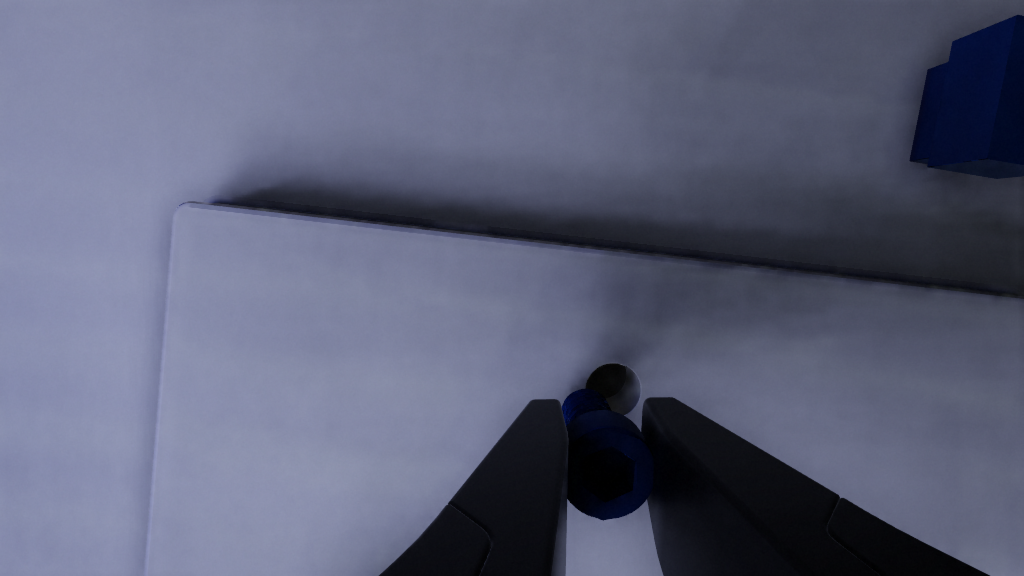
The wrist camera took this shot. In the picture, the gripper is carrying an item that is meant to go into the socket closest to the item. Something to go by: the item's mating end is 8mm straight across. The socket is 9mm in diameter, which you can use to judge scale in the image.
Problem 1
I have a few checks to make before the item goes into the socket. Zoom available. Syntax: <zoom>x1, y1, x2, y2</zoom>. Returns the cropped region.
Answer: <zoom>490, 340, 650, 500</zoom>
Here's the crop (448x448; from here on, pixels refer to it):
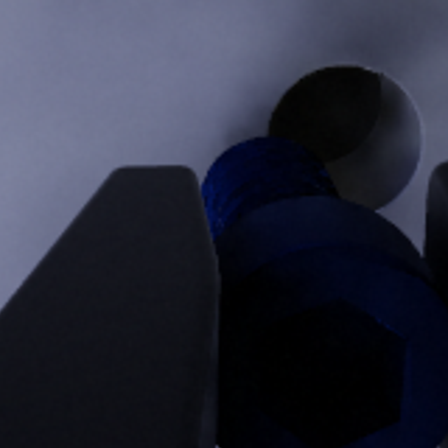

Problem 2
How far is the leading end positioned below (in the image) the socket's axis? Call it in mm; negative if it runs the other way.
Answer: +3.4

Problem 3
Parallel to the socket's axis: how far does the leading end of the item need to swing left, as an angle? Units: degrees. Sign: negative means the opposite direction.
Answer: 0

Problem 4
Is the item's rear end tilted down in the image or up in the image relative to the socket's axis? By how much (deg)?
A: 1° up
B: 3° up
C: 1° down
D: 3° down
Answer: D

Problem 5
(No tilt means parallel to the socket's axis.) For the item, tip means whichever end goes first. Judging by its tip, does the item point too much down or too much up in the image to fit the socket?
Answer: up
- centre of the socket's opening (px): (344, 141)
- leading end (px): (265, 200)
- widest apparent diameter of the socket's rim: 152 px
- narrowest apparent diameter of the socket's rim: 148 px
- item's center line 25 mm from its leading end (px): (321, 348)
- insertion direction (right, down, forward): [-0.02, -0.08, 1.00]
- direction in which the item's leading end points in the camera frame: [-0.01, -0.12, 0.99]

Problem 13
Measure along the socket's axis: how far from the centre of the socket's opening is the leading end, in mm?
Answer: Can't tell exactly when looking along the axis: probably 0 to 9 mm. A side view would help.
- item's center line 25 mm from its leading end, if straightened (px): (323, 325)
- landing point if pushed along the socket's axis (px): (264, 197)
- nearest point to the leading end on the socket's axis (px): (346, 144)
